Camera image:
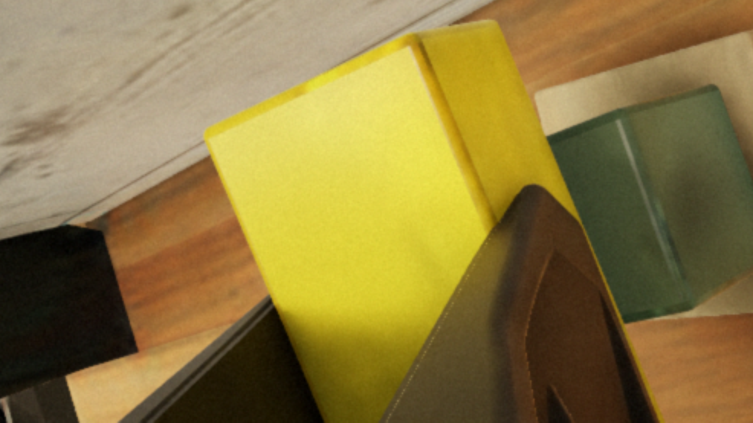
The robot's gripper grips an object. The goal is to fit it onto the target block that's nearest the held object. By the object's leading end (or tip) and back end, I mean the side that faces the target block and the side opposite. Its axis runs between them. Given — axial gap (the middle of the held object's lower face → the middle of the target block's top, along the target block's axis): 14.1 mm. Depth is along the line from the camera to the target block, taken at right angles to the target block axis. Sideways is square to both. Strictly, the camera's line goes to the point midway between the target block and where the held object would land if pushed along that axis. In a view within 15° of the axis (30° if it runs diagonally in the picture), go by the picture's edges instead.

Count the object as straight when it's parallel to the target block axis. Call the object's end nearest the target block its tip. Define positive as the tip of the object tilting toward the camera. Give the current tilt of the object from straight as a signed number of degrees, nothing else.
-19
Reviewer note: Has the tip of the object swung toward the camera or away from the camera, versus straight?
The tip has swung 19° away from the camera.
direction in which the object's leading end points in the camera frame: [0.37, -0.17, 0.91]
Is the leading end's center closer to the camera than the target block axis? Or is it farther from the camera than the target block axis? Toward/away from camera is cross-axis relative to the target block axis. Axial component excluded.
farther
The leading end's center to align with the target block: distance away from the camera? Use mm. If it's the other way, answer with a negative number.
-4.0
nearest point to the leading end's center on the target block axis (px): x=510, y=258
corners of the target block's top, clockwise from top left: x=464, y=165, x=620, y=104, x=695, y=314, x=525, y=346
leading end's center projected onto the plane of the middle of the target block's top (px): x=548, y=238
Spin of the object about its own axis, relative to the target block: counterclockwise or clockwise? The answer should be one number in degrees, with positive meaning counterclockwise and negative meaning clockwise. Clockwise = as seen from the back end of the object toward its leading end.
0
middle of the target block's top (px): x=570, y=233
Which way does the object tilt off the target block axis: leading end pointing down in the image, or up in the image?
up
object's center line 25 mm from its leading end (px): x=421, y=325
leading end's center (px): x=488, y=263
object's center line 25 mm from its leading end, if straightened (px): x=356, y=316
